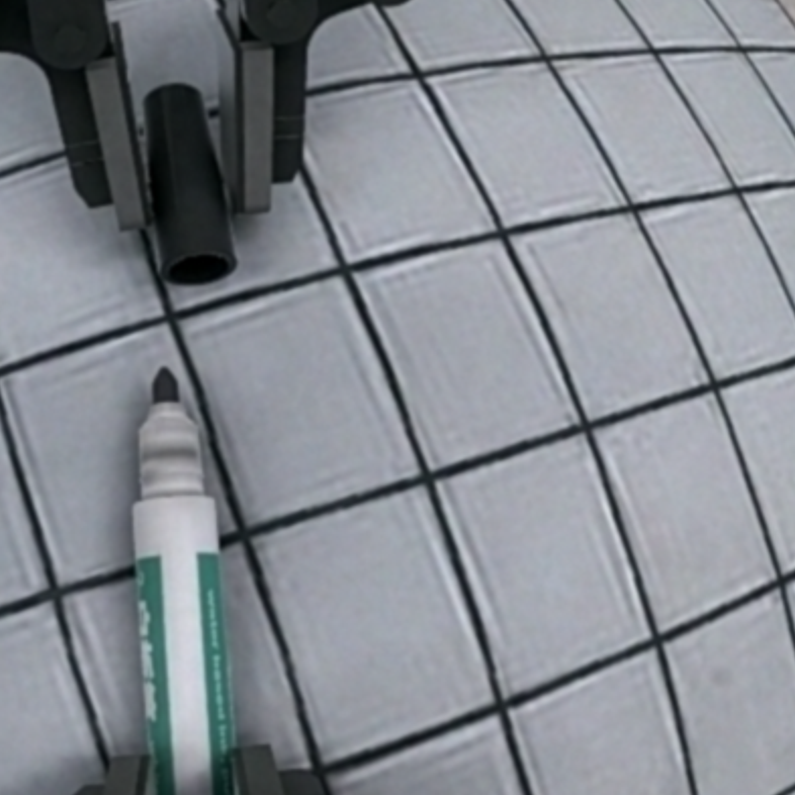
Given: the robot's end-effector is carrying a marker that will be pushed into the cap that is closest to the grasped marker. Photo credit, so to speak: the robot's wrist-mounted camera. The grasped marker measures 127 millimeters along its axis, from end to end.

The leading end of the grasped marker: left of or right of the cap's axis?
left
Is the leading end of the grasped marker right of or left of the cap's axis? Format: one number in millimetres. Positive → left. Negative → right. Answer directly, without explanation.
9.2
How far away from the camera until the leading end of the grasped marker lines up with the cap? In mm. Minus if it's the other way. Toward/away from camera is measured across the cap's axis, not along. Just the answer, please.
1.0
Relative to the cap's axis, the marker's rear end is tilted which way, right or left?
left
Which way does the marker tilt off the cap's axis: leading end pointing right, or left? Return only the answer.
right
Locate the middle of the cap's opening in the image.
(198, 269)
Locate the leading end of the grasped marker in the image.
(163, 367)
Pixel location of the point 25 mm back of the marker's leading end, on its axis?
(173, 497)
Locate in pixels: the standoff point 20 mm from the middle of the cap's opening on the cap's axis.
(212, 362)
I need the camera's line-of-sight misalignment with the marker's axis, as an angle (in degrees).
71
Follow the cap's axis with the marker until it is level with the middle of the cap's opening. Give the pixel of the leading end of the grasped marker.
(151, 273)
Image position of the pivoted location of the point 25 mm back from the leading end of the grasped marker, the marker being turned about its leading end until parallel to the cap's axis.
(181, 496)
